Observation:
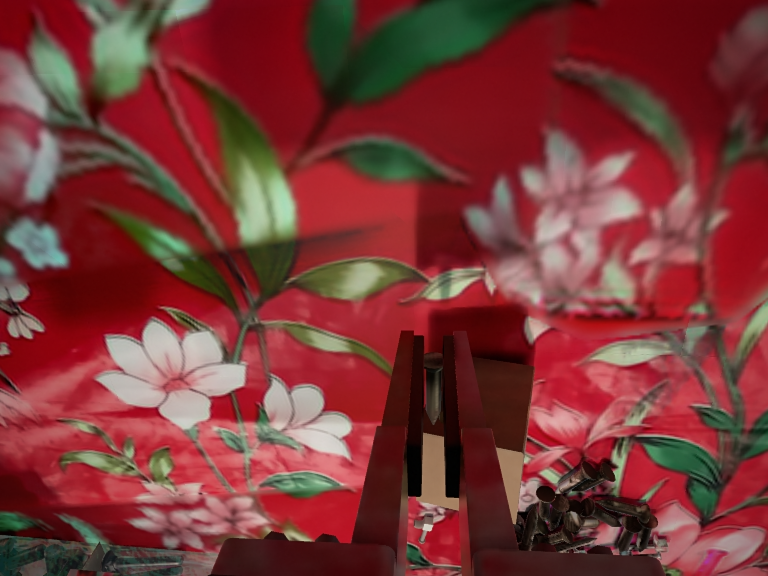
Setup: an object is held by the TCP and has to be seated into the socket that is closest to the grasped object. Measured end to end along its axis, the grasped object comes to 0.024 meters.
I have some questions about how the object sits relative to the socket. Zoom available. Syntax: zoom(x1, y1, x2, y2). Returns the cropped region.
zoom(320, 310, 470, 460)
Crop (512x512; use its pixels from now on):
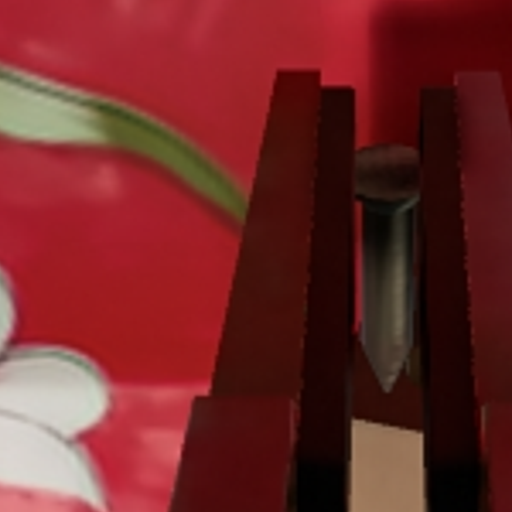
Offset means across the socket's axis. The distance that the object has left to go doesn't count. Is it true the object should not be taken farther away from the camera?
No
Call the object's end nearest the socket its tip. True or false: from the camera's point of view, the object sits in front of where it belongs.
True
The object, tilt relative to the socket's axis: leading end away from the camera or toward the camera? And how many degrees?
Toward, 1°
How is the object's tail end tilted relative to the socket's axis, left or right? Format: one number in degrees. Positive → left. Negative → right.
0
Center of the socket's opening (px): [447, 367]
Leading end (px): [387, 390]
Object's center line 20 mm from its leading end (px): [387, 211]
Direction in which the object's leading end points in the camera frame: [0.04, 0.88, 0.47]
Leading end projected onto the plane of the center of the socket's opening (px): [387, 414]
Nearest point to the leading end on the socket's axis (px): [447, 344]
